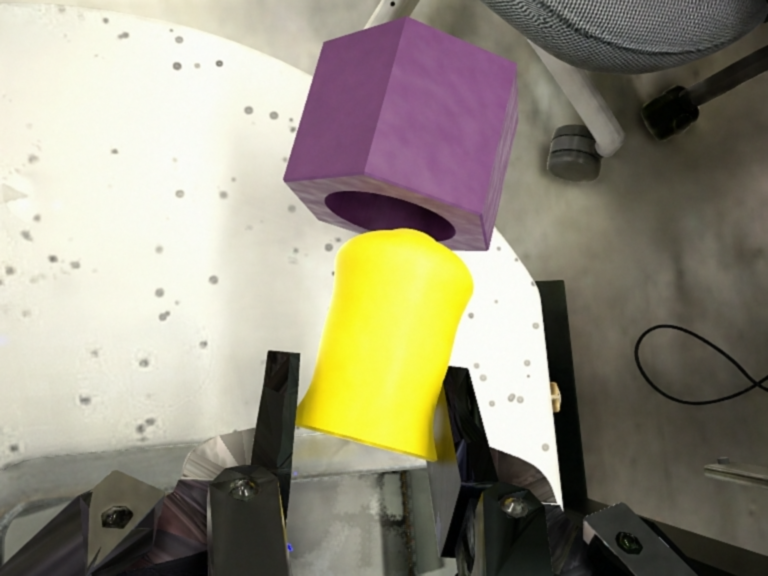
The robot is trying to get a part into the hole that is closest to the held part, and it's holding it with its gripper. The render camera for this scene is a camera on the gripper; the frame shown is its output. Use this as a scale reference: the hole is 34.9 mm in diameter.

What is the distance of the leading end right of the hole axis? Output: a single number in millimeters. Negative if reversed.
6.9

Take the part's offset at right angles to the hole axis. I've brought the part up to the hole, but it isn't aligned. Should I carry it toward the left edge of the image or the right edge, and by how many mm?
The left edge, 6.9 mm

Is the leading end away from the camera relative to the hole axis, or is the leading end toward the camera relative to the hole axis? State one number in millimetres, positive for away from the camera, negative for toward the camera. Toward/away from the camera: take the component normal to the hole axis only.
-14.4

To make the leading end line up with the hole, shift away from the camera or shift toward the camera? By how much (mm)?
Away, 14.4 mm

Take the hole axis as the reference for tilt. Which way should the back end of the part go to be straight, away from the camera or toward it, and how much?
Away from the camera, 3 degrees.

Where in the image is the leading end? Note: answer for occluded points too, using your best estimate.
(414, 234)

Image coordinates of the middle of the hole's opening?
(389, 218)

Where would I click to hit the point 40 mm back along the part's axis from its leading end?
(371, 400)

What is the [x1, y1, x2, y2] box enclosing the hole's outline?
[324, 191, 455, 241]

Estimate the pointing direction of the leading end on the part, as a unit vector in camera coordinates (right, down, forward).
[0.25, -0.94, 0.23]

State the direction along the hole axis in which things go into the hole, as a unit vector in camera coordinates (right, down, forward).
[0.25, -0.95, 0.18]

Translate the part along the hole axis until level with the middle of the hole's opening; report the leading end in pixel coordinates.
(421, 208)

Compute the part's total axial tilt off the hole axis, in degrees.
3 degrees
